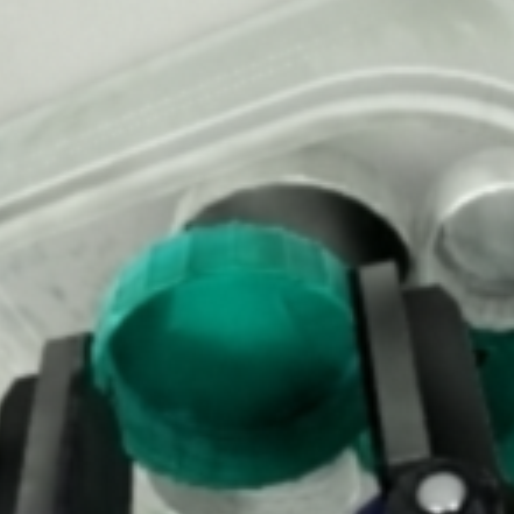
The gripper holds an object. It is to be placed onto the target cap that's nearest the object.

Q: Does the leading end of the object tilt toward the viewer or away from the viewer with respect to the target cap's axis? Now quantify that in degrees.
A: 2° away
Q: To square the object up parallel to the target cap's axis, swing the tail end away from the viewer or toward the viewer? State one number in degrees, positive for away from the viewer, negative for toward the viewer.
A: +2
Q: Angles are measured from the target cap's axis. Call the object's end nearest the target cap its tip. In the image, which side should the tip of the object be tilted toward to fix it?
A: Right
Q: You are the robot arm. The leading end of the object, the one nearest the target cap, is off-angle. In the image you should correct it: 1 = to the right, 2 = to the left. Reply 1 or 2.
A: 1
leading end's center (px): (236, 332)
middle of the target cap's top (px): (291, 290)
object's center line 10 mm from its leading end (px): (236, 380)
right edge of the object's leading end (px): (373, 341)
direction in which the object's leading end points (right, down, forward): [-0.01, -0.63, 0.77]
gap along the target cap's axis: 10.5 mm
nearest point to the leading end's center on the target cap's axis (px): (286, 336)
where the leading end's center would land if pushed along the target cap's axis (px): (243, 287)
